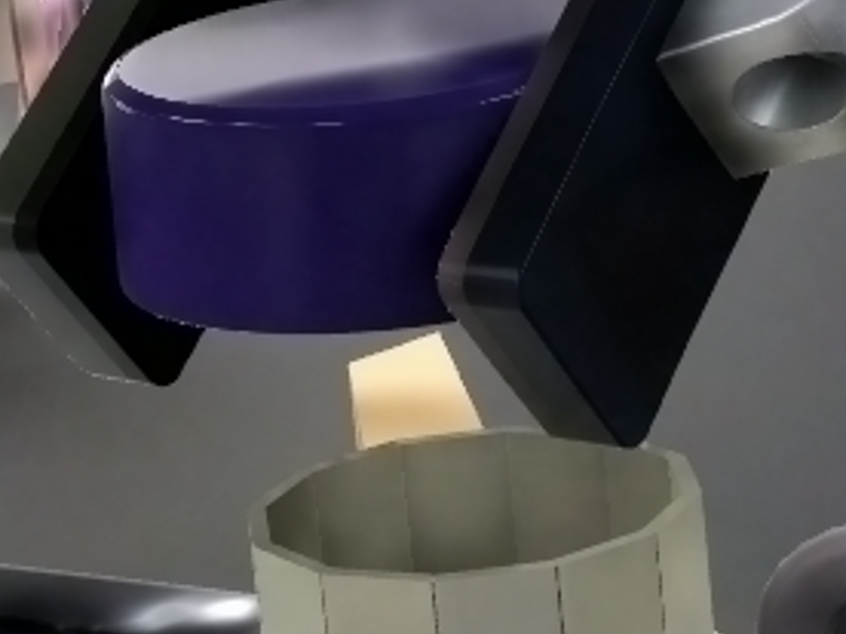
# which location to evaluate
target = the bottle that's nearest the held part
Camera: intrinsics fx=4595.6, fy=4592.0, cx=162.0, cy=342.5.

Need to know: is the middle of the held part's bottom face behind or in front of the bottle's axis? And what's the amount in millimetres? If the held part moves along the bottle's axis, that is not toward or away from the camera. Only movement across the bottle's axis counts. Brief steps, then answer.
Leading end at (388, 257), bottle at (472, 499)
Gap along the axis ≈ 19.1 mm
Pushed straight on, it lands at (414, 493)
Its miss has a component of 11.5 px away from the viewer
Scale that way ≈ 4.23 px/mm
Offset = 11.5 / 4.23 = 2.7 mm
Final answer: behind, 2.7 mm
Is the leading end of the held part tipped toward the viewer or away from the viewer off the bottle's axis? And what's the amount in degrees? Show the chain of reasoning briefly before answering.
If it were straight, the held part would be seen about 74° from end-on
It's seen about 74° from end-on
Its top leans 74 - 74 = 0°
Final answer: 0°
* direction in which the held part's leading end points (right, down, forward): [0.12, 0.95, 0.29]
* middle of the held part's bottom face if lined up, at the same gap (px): (447, 260)
